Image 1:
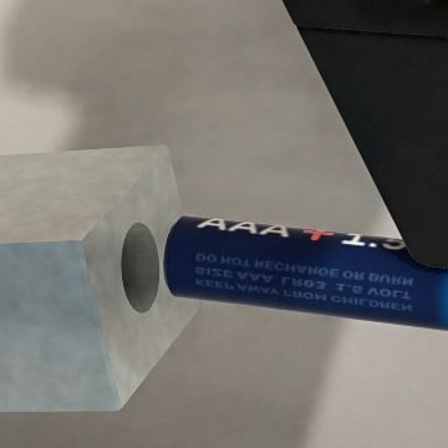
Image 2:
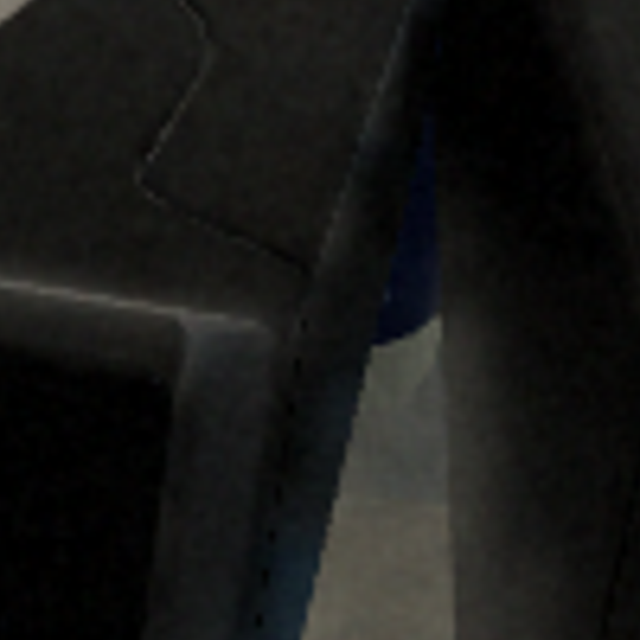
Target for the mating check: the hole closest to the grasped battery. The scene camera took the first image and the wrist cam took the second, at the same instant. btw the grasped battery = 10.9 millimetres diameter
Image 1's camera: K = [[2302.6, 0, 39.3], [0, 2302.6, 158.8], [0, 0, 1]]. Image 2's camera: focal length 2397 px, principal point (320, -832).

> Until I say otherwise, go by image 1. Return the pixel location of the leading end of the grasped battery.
(176, 255)
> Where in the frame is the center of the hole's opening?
(140, 267)
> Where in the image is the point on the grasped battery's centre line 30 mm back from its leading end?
(397, 281)
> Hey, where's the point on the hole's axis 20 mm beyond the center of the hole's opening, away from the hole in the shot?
(280, 262)
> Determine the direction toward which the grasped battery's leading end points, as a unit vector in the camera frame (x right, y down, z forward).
[-0.91, -0.09, 0.41]
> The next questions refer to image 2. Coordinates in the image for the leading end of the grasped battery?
(348, 277)
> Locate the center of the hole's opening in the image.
(337, 315)
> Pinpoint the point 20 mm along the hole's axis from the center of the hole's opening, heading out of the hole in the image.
(380, 80)
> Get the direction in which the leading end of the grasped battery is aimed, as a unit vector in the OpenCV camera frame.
[-0.12, 0.93, 0.33]
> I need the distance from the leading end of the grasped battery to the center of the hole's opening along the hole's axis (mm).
6 mm
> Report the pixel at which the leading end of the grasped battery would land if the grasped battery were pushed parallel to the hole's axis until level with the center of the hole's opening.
(336, 340)
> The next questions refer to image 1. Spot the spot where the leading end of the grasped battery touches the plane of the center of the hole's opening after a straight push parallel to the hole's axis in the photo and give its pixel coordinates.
(138, 257)
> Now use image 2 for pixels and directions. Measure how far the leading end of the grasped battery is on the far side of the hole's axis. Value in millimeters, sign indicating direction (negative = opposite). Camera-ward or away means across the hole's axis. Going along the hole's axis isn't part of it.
-2
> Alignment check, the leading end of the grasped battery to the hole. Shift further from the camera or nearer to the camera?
Further
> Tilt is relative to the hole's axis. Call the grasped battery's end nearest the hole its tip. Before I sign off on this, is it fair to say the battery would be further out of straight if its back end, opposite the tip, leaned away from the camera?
Yes
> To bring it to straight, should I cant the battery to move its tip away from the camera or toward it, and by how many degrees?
Tip away from the camera, 9°
